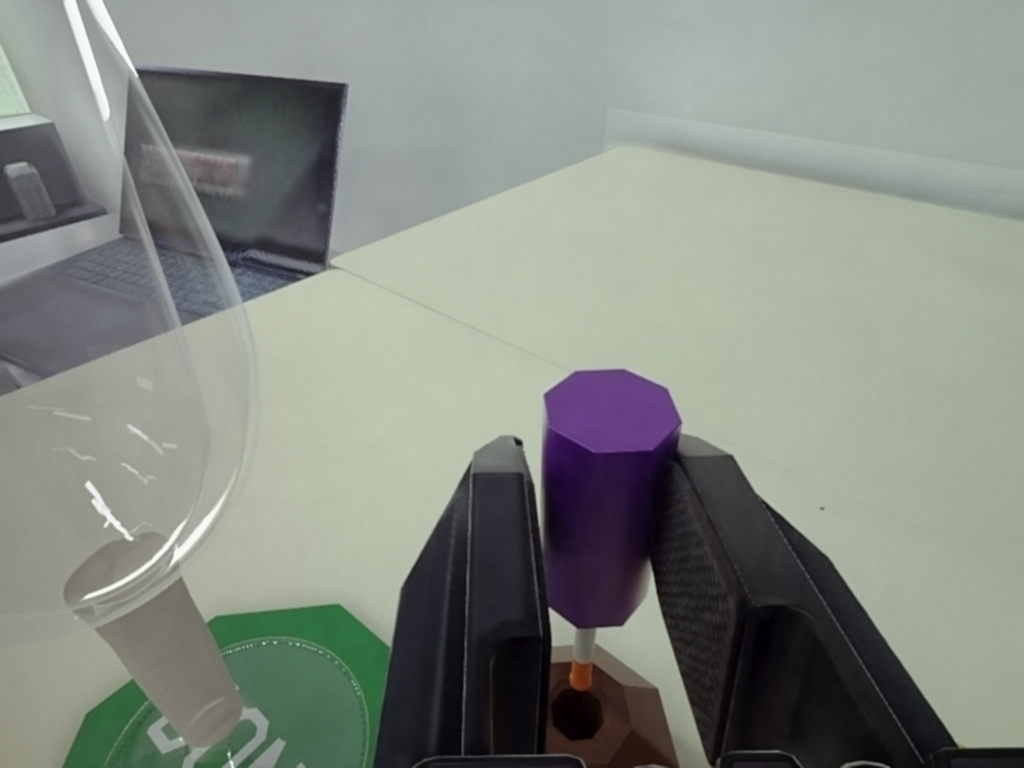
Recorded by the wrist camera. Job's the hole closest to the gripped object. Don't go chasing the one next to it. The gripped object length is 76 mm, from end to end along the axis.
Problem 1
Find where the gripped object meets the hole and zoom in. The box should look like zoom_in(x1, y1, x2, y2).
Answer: zoom_in(470, 570, 660, 760)
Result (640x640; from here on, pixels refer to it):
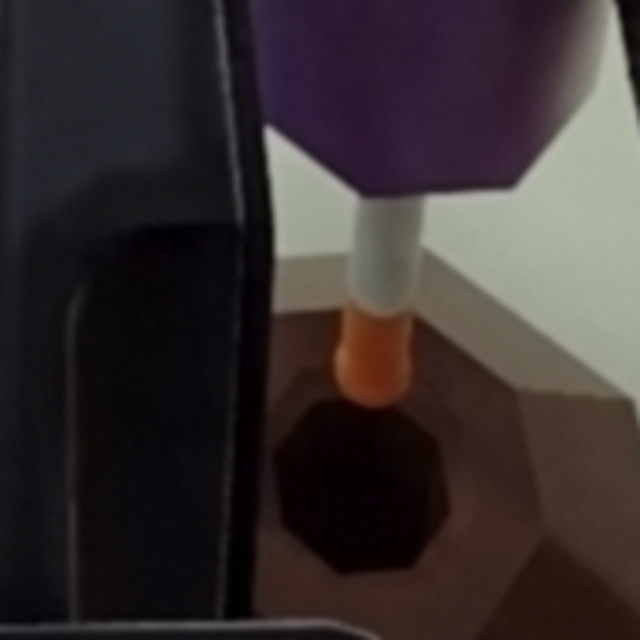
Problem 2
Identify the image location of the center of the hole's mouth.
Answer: x=362, y=470
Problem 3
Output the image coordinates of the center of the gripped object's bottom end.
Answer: x=370, y=385
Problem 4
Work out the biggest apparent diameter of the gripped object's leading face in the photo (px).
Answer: 71
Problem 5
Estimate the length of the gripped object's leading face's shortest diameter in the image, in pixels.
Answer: 65
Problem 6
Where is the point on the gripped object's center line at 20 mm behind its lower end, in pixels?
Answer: x=389, y=209
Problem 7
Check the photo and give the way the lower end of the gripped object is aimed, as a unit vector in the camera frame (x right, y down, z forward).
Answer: [0.01, 0.80, 0.60]
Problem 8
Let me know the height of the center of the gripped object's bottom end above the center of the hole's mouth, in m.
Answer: 0.0071
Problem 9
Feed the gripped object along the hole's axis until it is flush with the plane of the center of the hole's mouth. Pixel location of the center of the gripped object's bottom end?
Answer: x=364, y=441
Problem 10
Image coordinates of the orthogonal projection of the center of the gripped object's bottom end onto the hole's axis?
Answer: x=368, y=415
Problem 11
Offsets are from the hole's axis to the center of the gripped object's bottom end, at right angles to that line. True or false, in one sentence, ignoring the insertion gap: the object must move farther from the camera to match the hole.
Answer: False, it must not move farther from the camera.
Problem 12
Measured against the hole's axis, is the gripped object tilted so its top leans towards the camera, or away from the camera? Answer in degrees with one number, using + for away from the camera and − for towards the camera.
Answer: -1
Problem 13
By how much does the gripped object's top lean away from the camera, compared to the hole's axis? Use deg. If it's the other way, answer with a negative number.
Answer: -1
